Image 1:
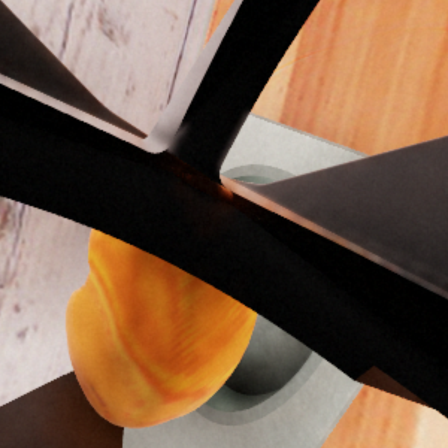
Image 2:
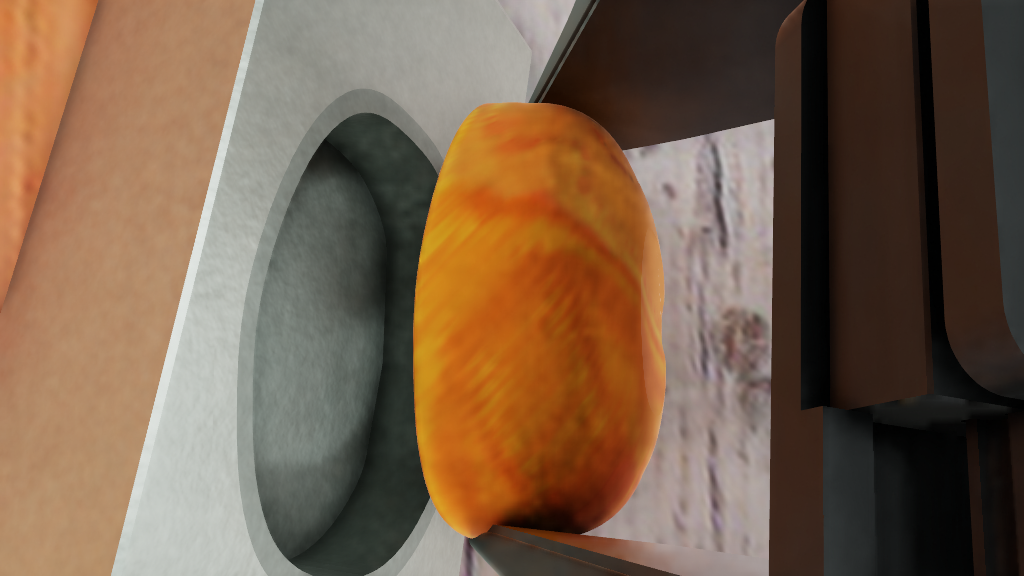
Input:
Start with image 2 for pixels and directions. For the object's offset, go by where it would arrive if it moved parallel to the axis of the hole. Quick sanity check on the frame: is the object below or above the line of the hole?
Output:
Above

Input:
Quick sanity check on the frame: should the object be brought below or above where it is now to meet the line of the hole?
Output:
Below

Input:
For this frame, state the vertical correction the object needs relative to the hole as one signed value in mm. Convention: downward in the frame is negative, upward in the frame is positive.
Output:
-4 mm

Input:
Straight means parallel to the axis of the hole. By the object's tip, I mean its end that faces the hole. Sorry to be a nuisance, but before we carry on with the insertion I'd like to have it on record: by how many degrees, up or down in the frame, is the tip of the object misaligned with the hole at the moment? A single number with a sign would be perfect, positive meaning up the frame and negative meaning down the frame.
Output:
-2°

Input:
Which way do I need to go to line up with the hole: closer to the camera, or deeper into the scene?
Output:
Closer to the camera.

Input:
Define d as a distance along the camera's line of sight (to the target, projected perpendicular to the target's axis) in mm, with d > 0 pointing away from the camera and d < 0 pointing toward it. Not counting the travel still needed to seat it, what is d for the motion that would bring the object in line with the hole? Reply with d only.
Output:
-8

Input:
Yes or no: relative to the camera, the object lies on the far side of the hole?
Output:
Yes
